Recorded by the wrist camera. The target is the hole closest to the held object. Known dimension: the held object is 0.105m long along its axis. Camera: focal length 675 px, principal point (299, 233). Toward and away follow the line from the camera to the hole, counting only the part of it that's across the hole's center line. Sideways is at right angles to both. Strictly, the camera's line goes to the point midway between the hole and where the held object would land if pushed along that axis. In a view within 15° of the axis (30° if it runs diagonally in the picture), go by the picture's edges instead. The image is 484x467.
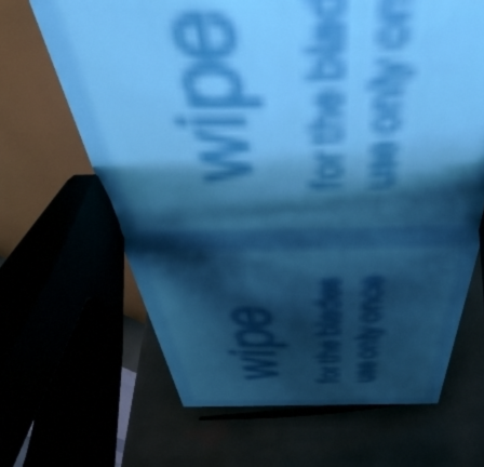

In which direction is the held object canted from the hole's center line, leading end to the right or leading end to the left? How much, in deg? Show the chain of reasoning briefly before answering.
Leading end at (309, 404)
50 mm back along its center line: (301, 249)
If it were straight, that would be at (242, 259)
The difference has a component of 56.6 px to the right
At about 6.9 px/mm, that's 56.6 / 6.9 = 8.2 mm
Its tail end leans asin(8.2 / 50) = 9° that way, so its leading end points to the left
Answer: left, 9°

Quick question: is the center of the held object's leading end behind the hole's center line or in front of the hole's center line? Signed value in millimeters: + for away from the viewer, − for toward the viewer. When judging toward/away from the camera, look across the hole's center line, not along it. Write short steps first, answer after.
Leading end at (309, 404), hole at (315, 410)
Gap along the axis ≈ 7.6 mm
Pushed straight in, it lands at (316, 419)
Its miss has a component of 8.4 px toward the viewer
Scale that way ≈ 4.4 px/mm
Offset = 8.4 / 4.4 = 1.9 mm
Answer: -1.9
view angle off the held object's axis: 26°
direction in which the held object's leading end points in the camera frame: [0.04, 0.64, 0.77]
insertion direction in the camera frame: [0.21, 0.61, 0.76]
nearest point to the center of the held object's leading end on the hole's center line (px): (308, 395)
